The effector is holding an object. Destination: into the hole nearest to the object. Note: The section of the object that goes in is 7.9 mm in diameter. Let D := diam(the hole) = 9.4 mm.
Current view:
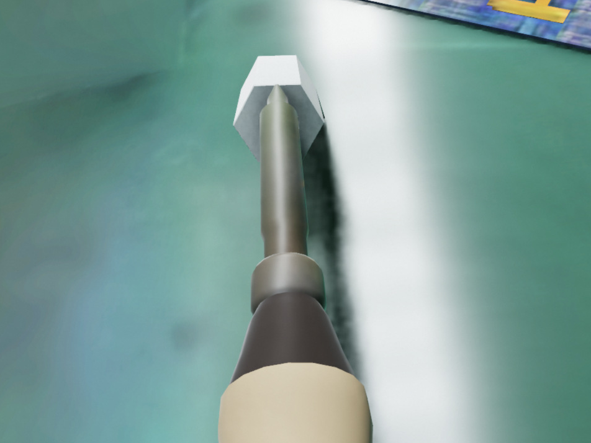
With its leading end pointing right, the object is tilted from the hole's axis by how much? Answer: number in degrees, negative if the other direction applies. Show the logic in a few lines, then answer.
Leading end at [276, 86]
50 mm back along its center line: [285, 250]
If it were straight, that would be at [277, 159]
The difference has a component of 7.2 px right
At about 6.34 px/mm, that's 7.2 / 6.34 = 1.1 mm
Its tail end leans asin(1.1 / 50) = 1° that way, so its leading end points left
Answer: -1
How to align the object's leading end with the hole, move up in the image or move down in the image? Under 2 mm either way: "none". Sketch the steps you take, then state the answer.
Leading end at [276, 86], hole at [278, 124]
Gap along the axis ≈ 0.9 mm
Pushed straight in, it lands at [276, 85]
Its miss has a component of 38.7 px up in the image
Scale that way ≈ 4.33 px/mm
Offset = 38.7 / 4.33 = 8.9 mm
Answer: down
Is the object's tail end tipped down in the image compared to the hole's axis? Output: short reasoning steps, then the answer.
Leading end at [276, 86]
50 mm back along its center line: [285, 250]
If it were straight, that would be at [277, 159]
The difference has a component of 97.8 px down in the image
At about 5.82 px/mm, that's 97.8 / 5.82 = 16.8 mm
Its tail end leans asin(16.8 / 50) = 20° that way, so its leading end points up in the image
Answer: yes
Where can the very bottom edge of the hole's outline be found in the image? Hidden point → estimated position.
[279, 144]
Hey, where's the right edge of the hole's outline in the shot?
[299, 124]
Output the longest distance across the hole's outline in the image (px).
41
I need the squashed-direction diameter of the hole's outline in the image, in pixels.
40
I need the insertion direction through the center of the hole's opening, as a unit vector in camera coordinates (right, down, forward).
[-0.03, -0.41, 0.91]
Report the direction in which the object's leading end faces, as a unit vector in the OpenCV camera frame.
[-0.05, -0.69, 0.72]
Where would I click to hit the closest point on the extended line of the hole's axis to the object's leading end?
[278, 125]
